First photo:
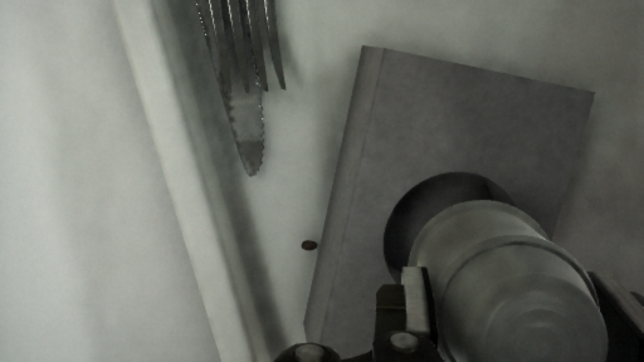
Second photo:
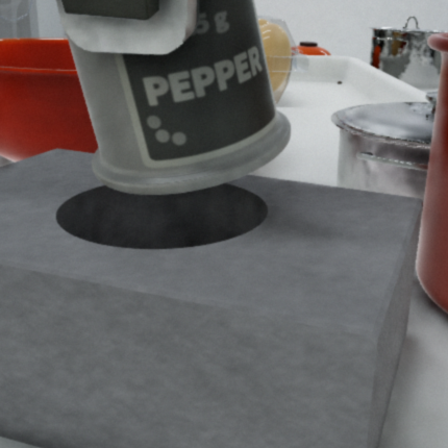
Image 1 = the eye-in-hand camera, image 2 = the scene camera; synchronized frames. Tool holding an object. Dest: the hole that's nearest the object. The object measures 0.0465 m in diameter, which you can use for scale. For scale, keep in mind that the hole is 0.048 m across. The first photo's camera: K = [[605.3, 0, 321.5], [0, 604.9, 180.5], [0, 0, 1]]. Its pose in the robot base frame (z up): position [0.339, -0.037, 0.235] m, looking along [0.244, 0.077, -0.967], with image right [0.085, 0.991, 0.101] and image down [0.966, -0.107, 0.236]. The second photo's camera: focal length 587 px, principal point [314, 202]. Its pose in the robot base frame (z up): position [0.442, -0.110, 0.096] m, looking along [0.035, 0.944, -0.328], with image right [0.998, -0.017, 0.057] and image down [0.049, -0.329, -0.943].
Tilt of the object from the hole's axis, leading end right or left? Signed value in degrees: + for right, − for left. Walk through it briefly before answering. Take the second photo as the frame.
Leading end at [195, 148]
20 mm back along its center line: [175, 66]
If it were straight, that would be at [194, 62]
The difference has a component of 19.4 px left
At about 4.6 px/mm, that's 19.4 / 4.6 = 4.2 mm
Its back end leans asin(4.2 / 20) = 12° that way, so its leading end points right
=> 12

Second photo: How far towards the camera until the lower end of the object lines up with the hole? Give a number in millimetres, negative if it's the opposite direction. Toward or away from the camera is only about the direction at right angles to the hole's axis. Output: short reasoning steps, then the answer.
The second photo: leading end at [195, 148], hole at [166, 207]
The first photo: leading end at [480, 271], hole at [453, 241]
Let g be the gap along the axis, d the offset away from the second photo's camera, and s the offset to the right in the second photo
s ≈ 6.9 mm
In the second photo it looks 13.8 mm out along the axis: 0.94 g + 0.34 d - 0.01 s = 13.8
In the first photo it looks -0.3 mm across the axis (right is positive): 0.89 d - 0.45 s = -0.3
Solving: g = 13.6 mm, d = 3.2 mm
=> 3.2

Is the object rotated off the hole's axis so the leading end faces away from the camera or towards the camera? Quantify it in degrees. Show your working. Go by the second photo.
If it were straight, the object would be seen about 76° from end-on
It's seen about 68° from end-on
Its back end leans 76 - 68 = 8° towards the camera, so its leading end points away from the camera
=> away, 8 degrees

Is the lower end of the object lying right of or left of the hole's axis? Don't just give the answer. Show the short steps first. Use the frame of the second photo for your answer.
Leading end at [195, 148], hole at [166, 207]
Gap along the axis ≈ 13.6 mm
Pushed straight in, it lands at [195, 202]
Its miss has a component of 29.3 px right
Scale that way ≈ 4.26 px/mm
Offset = 29.3 / 4.26 = 6.9 mm
=> right
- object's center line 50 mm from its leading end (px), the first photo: [516, 317]
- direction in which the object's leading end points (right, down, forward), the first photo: [0.09, -0.07, 0.99]
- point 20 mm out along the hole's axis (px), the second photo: [164, 124]
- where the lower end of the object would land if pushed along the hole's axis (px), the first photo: [466, 256]
